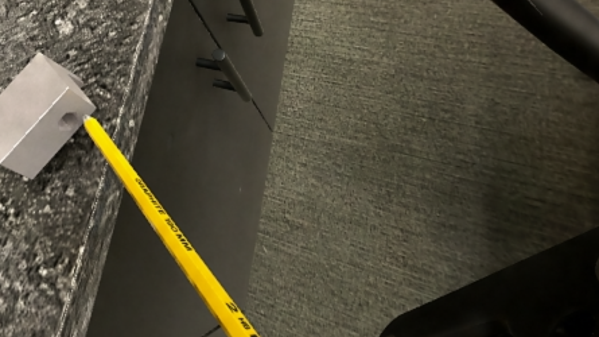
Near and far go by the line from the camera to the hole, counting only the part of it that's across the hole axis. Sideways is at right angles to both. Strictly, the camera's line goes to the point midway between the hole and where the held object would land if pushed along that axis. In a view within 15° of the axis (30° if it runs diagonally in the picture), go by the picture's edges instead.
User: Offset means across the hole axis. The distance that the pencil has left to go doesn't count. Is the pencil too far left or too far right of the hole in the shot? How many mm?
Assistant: Right, 9 mm

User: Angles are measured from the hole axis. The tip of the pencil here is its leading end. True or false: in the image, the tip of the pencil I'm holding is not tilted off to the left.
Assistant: True

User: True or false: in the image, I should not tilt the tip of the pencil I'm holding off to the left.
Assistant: False

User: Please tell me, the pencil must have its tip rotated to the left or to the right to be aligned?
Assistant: To the left.

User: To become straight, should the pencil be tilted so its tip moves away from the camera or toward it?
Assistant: It should be tilted so its tip moves toward the camera.
